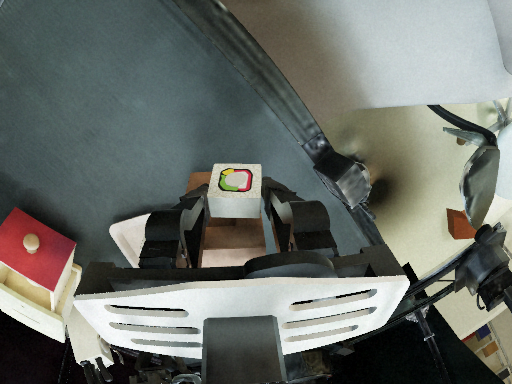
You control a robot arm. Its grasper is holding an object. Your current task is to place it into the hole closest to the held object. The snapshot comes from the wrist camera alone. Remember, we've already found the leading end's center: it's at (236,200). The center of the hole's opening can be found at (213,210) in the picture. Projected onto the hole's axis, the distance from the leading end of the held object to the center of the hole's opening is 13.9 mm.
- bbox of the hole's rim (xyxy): [188, 195, 236, 227]
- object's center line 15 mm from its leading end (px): (236,186)
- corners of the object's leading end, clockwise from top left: (216,183), (260,184), (260,218), (210,217)
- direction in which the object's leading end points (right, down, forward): [-0.01, 0.72, 0.70]
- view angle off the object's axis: 44°
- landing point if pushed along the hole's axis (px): (237,213)
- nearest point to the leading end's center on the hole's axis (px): (211,197)
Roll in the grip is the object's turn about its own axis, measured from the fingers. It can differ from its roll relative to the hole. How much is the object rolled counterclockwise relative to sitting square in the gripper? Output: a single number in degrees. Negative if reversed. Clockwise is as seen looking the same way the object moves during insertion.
-6
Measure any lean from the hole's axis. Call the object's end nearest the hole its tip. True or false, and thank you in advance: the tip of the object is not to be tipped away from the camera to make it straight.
True
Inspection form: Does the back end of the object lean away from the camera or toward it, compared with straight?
The back end leans 8° toward the camera.
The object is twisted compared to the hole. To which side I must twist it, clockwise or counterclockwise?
Counterclockwise
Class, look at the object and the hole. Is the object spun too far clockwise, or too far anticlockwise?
clockwise
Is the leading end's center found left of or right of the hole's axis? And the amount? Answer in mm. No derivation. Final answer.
20.0 mm right
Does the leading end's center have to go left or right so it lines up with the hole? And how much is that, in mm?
20.0 mm left
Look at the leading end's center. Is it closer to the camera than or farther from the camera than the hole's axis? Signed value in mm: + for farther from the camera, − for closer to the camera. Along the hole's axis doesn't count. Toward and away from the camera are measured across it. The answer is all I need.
-6.4
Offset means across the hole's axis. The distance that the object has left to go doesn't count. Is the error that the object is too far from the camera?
No
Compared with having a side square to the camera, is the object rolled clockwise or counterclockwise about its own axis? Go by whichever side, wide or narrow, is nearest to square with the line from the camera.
clockwise
